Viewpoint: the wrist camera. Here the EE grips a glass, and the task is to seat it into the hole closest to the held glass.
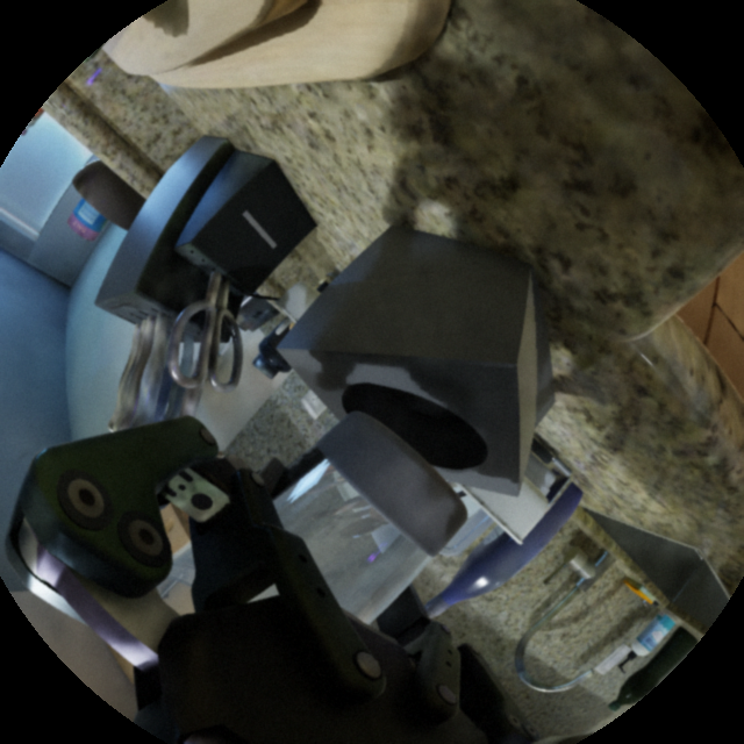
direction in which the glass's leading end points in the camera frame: [0.71, -0.65, 0.27]
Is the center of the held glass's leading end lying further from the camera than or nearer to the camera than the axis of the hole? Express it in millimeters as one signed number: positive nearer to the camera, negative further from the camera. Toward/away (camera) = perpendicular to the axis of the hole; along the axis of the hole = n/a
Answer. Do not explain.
5.5
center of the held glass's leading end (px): (410, 464)
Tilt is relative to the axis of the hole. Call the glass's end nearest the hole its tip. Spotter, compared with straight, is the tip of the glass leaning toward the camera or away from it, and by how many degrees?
Toward the camera, 7°
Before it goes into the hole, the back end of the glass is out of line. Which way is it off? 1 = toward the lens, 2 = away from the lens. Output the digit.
2
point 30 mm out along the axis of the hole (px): (386, 486)
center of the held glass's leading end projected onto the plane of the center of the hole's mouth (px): (423, 434)
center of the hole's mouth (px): (411, 433)
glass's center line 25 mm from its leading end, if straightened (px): (387, 512)
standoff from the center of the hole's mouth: 16.6 mm
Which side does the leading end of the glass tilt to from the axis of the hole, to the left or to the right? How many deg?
19° right
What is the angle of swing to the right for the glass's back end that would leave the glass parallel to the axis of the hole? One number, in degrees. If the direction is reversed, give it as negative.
19
